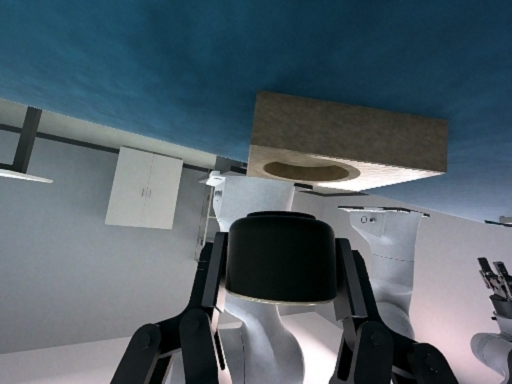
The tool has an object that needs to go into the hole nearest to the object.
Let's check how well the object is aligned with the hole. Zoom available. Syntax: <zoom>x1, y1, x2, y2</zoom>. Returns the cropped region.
<zoom>110, 30, 400, 320</zoom>
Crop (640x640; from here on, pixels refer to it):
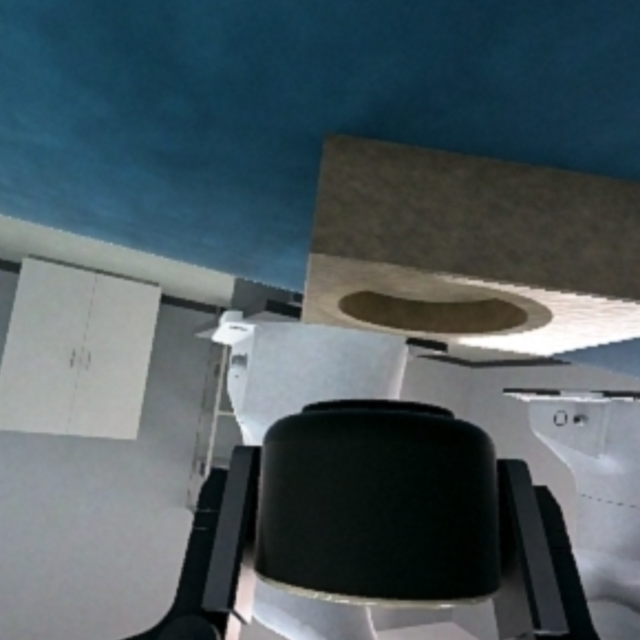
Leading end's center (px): (376, 413)
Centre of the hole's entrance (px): (428, 314)
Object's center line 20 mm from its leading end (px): (374, 491)
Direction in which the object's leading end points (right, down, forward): [0.05, -0.96, 0.27]
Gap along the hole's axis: 35.0 mm
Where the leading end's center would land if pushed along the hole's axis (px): (390, 285)
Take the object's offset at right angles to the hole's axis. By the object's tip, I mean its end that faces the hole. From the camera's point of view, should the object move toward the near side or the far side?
Toward the far side.
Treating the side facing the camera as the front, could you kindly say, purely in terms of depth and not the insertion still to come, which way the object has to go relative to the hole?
Toward the back
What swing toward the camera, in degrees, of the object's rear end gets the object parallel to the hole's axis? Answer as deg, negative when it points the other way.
-8
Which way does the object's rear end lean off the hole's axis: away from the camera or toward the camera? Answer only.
Toward
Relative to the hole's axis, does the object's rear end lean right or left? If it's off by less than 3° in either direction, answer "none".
Right
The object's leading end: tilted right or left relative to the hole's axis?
Left
